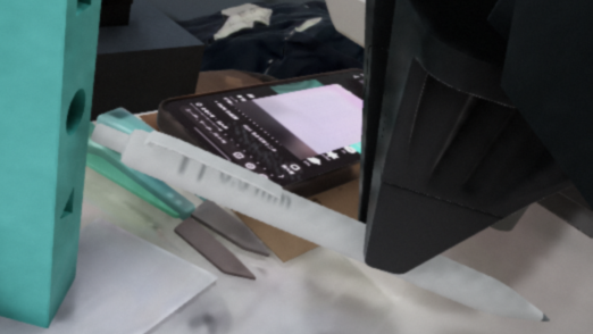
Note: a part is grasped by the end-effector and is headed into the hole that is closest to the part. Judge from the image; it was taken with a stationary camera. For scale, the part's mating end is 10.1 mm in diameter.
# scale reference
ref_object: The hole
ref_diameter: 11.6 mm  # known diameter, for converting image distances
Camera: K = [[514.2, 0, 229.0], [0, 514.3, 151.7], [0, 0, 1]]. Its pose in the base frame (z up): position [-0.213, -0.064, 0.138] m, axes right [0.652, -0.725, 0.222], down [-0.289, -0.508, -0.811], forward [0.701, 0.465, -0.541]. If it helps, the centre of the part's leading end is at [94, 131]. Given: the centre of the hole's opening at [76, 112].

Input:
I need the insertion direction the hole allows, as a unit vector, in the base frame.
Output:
[-0.55, 0.83, 0.00]
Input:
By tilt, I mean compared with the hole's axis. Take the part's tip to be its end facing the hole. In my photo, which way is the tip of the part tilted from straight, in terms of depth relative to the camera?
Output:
Toward the camera
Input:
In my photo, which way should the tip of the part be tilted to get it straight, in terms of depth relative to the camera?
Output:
Away from the camera
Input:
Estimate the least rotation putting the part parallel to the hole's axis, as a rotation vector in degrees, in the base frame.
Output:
[-10, -6, -3]
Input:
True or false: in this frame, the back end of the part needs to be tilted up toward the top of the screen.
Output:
True
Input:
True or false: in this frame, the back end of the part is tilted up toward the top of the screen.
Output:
False
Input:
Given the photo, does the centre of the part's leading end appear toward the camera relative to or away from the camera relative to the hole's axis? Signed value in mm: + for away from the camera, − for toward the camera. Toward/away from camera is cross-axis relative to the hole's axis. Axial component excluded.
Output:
7.4
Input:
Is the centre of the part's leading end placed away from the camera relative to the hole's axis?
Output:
Yes
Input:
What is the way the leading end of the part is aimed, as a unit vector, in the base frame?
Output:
[-0.58, 0.79, 0.20]
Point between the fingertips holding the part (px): [374, 244]
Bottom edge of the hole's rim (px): [69, 135]
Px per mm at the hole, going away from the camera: 1.3
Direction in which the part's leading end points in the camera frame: [-0.91, -0.39, -0.15]
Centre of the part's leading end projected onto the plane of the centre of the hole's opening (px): [81, 127]
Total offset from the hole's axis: 8.1 mm
